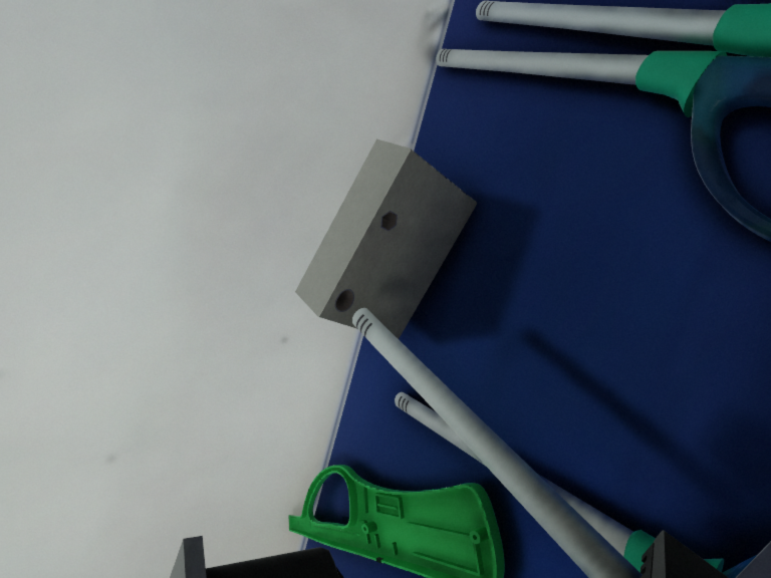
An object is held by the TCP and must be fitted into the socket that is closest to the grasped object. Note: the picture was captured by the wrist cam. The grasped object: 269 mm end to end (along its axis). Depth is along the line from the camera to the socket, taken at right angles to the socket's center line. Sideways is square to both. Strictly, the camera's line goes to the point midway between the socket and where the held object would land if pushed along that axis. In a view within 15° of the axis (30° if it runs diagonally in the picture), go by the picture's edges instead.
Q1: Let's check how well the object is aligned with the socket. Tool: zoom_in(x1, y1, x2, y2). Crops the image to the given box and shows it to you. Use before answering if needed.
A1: zoom_in(300, 240, 430, 370)
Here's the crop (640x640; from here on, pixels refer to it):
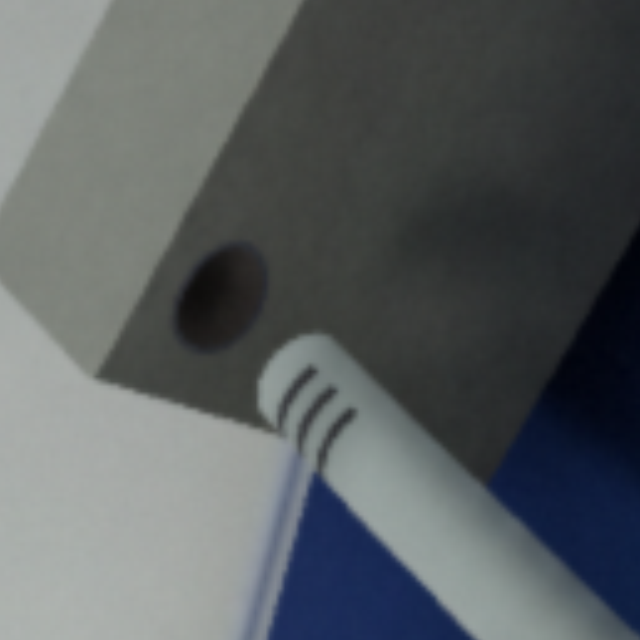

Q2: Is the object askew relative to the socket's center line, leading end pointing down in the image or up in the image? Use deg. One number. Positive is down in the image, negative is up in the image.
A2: -1

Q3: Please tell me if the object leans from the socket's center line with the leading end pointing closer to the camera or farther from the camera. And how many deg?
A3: 7° closer

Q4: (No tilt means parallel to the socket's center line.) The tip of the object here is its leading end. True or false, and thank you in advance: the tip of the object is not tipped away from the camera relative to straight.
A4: True

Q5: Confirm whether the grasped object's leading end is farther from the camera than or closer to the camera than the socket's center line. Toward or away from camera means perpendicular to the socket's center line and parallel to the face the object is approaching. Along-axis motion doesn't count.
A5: closer
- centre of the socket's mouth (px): [222, 298]
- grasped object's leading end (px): [291, 370]
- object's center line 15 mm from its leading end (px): [410, 482]
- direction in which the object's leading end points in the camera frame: [-0.59, -0.48, 0.64]
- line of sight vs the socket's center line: 40°
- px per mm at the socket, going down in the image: 12.1
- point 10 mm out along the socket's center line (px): [282, 353]
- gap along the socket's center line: 18 mm
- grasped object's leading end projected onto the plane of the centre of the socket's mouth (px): [179, 268]
